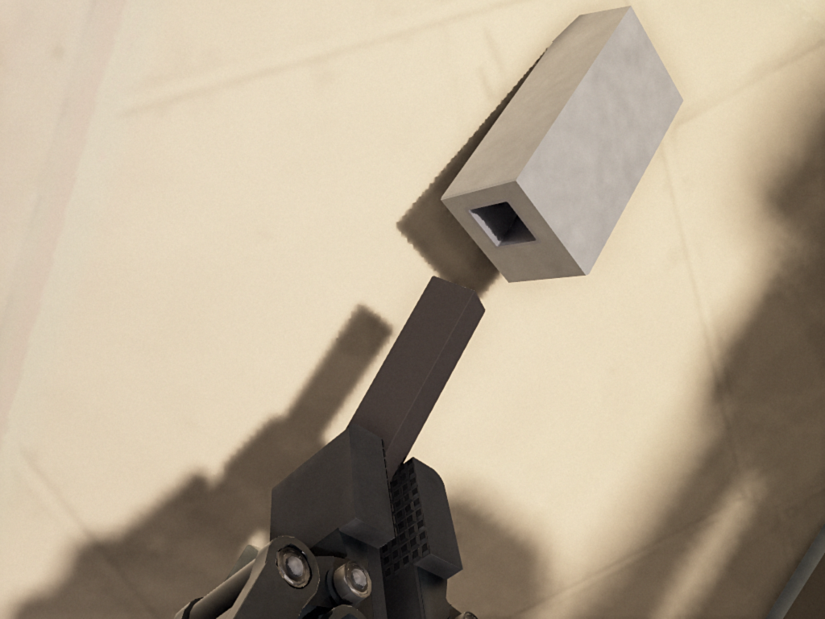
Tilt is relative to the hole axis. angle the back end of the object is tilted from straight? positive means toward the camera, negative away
-11°
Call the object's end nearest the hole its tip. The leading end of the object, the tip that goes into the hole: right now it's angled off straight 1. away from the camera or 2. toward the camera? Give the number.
2
